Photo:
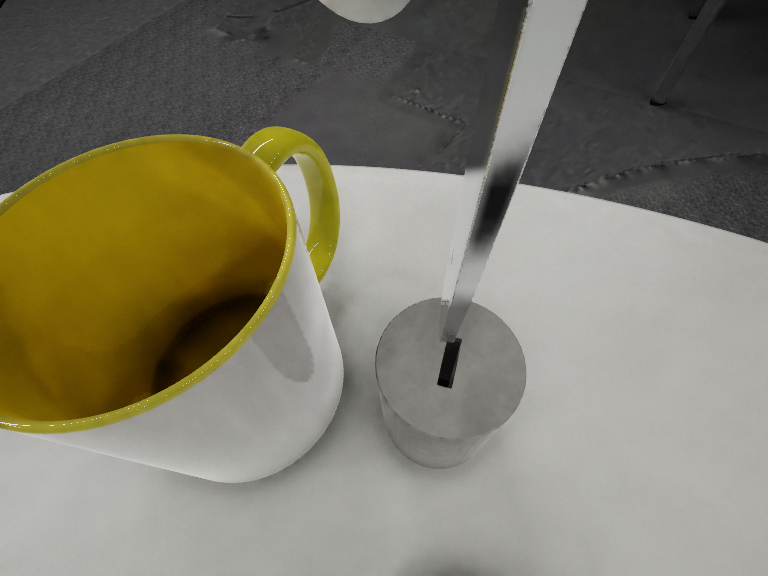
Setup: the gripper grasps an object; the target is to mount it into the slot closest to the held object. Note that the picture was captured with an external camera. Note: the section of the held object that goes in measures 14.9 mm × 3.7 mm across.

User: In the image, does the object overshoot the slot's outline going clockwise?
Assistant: No.

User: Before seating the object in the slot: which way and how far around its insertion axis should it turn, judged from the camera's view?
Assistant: clockwise 11°

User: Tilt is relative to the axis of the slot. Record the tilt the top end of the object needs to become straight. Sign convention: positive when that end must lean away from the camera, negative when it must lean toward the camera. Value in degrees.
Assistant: 7°

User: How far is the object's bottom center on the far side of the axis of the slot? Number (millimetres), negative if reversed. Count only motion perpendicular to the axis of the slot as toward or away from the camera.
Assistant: 3.9

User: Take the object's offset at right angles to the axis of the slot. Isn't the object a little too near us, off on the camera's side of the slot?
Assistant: No
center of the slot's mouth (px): (449, 361)
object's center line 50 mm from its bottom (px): (474, 218)
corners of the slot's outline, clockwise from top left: (447, 335), (462, 339), (451, 388), (436, 384)
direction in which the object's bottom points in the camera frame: [0.06, 0.40, 0.91]
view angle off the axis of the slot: 22°
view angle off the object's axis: 19°
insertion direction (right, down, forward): [0.04, 0.52, 0.85]
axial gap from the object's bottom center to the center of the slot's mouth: 14.2 mm
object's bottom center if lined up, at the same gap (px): (455, 341)
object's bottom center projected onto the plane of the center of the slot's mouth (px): (441, 346)
